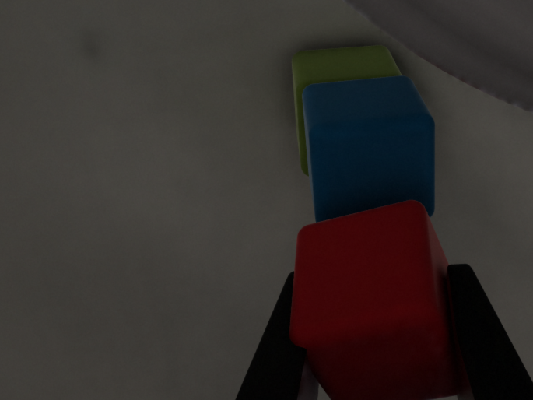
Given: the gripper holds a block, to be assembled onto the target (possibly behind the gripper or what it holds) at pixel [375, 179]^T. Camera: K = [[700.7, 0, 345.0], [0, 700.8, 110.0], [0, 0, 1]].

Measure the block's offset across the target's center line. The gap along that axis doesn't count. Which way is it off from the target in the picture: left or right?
Left

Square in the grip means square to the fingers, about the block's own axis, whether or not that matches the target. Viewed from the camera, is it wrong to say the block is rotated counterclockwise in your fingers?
No

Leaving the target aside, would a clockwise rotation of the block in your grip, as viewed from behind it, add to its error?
No

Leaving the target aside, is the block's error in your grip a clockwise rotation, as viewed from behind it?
No

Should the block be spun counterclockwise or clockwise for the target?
Clockwise

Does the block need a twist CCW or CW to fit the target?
It needs an 18° twist CW.

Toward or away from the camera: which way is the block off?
Away from the camera

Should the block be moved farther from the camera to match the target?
No

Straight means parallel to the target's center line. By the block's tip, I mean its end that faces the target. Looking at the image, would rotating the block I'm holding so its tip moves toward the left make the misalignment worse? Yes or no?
No

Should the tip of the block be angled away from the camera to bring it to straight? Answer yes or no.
yes
